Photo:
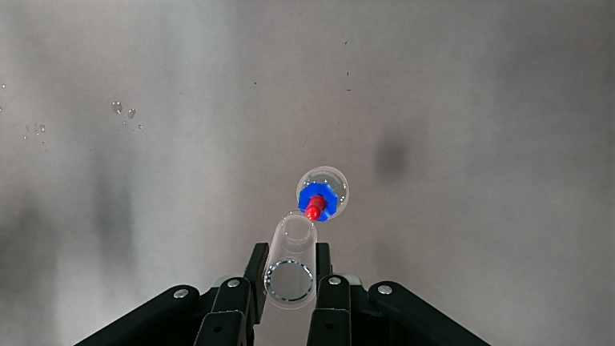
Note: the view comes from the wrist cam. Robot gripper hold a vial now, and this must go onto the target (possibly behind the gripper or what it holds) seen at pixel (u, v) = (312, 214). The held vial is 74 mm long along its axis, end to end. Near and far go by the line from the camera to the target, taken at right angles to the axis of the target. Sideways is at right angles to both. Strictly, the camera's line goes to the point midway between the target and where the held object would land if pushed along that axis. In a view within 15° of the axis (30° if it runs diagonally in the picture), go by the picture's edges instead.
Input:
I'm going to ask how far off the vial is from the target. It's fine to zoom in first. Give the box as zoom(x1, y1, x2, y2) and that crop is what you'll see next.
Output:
zoom(250, 180, 350, 280)
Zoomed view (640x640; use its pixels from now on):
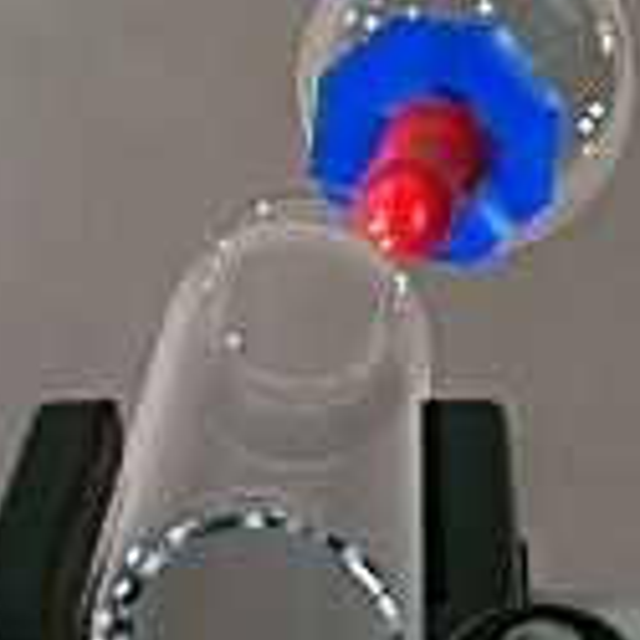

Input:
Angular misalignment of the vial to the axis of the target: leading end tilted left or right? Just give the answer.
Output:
Left

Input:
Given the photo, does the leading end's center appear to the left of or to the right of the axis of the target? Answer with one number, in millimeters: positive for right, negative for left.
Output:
-5.7

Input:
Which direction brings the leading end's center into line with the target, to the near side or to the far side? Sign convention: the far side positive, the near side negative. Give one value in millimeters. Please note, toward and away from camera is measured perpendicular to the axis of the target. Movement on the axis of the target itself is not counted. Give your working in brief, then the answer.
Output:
Leading end at [304, 277], target at [398, 217]
Gap along the axis ≈ 24.6 mm
Pushed straight on, it lands at [339, 225]
Its miss has a component of 38.0 px to the far side
Scale that way ≈ 7.88 px/mm
Offset = 38.0 / 7.88 = 4.8 mm
Final answer: -4.8

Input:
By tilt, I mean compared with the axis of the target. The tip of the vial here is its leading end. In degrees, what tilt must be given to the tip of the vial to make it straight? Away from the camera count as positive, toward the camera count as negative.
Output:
+3°
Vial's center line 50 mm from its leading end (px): [275, 506]
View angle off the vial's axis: 22°
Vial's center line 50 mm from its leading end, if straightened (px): [199, 432]
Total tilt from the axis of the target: 10°
